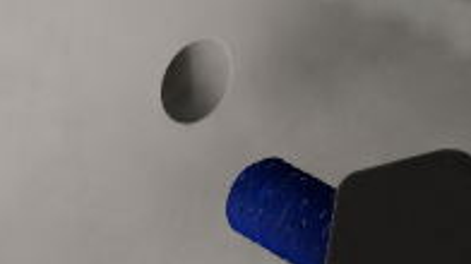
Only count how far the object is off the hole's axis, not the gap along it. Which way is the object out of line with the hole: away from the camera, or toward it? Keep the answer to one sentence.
It is out of line toward the camera.

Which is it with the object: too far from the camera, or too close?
Too close to the camera, 4 mm.

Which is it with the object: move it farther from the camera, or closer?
Move it farther from the camera, 4 mm.

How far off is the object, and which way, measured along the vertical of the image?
7 mm toward the bottom

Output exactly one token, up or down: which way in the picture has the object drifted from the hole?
down

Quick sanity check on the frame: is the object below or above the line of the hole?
Below
